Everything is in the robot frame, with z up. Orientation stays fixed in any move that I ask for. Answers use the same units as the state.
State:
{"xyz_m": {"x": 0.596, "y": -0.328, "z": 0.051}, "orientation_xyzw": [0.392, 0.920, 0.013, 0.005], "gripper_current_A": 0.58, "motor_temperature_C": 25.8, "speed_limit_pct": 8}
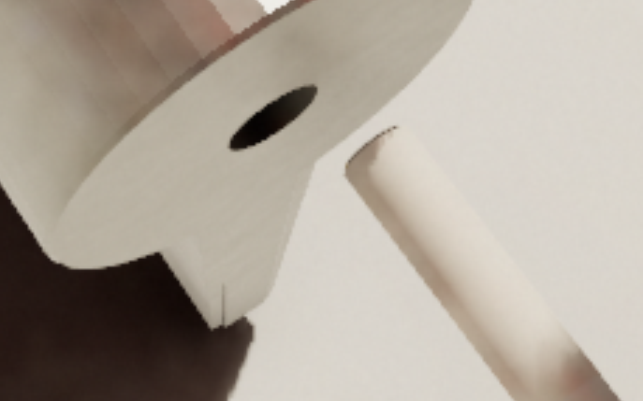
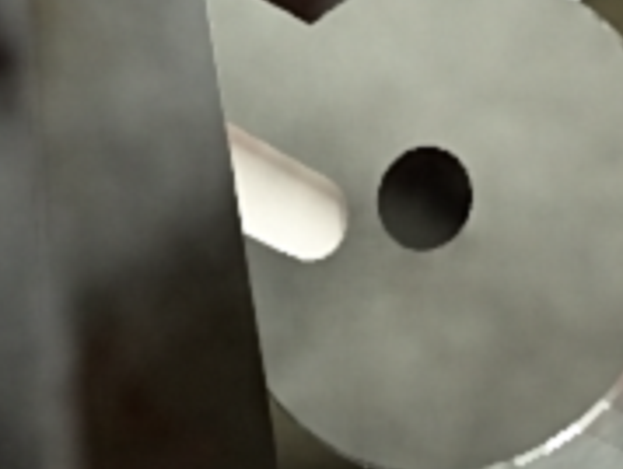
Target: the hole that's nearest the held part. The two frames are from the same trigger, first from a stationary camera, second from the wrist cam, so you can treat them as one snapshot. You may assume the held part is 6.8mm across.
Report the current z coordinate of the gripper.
0.051
